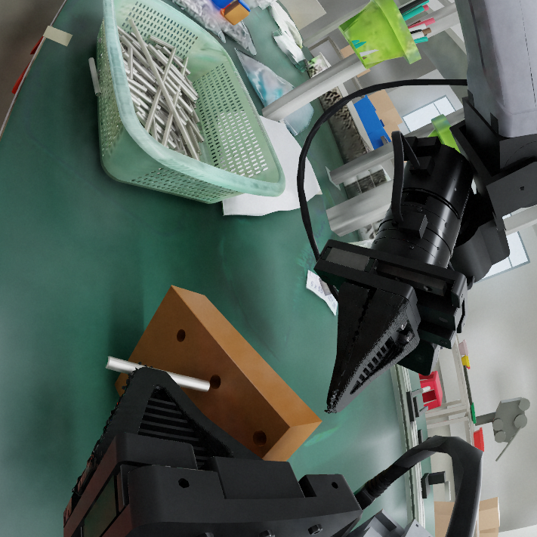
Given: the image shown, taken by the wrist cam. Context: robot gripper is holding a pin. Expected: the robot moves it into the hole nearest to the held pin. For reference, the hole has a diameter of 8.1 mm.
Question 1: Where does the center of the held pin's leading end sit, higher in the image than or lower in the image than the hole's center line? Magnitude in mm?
2.8 mm lower
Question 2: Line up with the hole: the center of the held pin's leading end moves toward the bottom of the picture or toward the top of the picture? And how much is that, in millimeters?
2.8 mm up
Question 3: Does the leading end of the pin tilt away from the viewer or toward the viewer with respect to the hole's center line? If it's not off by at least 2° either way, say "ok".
Toward
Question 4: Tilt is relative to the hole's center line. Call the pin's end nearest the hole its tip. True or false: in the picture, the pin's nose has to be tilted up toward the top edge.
True
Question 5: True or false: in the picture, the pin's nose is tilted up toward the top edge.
False
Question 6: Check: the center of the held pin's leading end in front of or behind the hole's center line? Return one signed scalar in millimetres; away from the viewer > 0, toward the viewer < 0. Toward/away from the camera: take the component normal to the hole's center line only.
1.9
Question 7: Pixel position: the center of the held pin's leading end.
[207, 386]
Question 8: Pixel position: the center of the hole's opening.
[215, 381]
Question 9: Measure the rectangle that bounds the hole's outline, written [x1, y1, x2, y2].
[209, 374, 220, 389]
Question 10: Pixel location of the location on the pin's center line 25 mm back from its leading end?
[164, 376]
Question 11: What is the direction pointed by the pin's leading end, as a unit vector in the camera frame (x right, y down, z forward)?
[0.84, 0.33, 0.43]
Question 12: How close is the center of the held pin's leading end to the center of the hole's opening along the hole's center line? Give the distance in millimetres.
3.7 mm
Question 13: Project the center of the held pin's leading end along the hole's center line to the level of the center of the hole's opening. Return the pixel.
[212, 386]
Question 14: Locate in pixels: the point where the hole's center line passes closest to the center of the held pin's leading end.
[210, 381]
